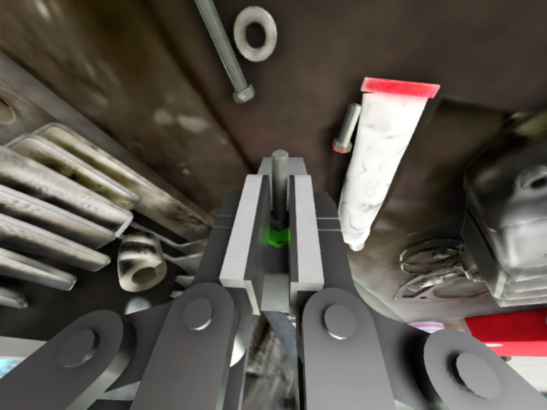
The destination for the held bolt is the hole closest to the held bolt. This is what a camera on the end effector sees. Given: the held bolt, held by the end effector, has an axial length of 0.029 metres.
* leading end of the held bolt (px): (279, 223)
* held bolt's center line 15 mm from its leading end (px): (279, 193)
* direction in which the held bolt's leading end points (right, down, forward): [0.03, 0.74, 0.67]
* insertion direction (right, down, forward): [0.04, 0.68, 0.74]
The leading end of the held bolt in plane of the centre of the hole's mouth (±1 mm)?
yes
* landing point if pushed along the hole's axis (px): (279, 225)
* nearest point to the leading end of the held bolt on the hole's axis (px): (279, 227)
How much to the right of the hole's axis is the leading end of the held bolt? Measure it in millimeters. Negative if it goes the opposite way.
0
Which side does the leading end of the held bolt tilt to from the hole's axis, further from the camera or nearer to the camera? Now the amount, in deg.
nearer, 5°
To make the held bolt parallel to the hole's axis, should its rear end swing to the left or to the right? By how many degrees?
left, 1°
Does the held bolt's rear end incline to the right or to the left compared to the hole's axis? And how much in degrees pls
right, 1°
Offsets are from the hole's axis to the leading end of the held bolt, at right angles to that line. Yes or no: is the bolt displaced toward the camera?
No
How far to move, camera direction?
2 mm toward the camera.
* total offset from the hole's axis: 2 mm
